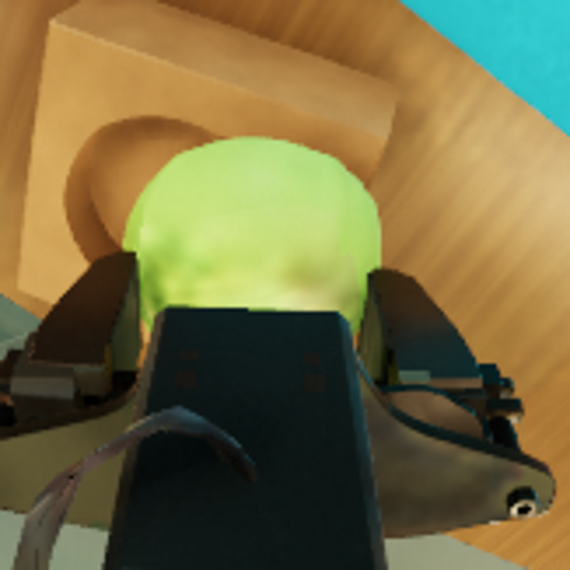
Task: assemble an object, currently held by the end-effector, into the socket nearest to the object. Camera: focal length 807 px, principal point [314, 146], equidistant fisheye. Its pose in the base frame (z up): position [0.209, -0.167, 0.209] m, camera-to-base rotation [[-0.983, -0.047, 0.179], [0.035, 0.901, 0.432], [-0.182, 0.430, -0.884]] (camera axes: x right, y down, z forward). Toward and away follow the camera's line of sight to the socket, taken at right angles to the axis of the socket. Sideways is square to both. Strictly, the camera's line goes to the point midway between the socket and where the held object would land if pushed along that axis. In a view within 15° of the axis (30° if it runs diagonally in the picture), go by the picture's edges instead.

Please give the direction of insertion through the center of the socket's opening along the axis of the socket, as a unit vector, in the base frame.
[0.00, 0.00, -1.00]

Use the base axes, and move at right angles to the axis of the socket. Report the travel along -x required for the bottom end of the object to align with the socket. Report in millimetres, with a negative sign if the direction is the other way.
-28

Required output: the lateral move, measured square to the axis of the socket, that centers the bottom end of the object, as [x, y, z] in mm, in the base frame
[27.5, 4.1, 0.0]

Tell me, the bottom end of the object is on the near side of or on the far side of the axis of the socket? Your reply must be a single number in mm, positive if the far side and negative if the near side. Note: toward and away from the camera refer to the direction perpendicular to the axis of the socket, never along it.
-17

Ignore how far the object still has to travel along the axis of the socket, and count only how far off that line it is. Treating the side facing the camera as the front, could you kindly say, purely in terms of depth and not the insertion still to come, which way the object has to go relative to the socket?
Toward the back

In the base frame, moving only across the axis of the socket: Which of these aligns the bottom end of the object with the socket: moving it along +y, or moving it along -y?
+y

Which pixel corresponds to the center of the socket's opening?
[171, 228]

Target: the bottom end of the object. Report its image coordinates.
[255, 253]

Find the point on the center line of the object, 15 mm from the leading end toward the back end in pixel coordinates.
[254, 291]

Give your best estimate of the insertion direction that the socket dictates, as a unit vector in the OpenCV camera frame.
[0.18, -0.43, 0.88]

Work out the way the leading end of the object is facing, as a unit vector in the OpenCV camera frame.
[-0.06, -0.45, 0.89]

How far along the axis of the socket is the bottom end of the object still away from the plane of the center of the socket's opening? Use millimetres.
15 mm

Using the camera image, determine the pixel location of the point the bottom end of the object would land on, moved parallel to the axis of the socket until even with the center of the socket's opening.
[269, 222]

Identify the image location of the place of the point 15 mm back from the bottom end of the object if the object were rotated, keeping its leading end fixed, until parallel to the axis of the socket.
[239, 289]
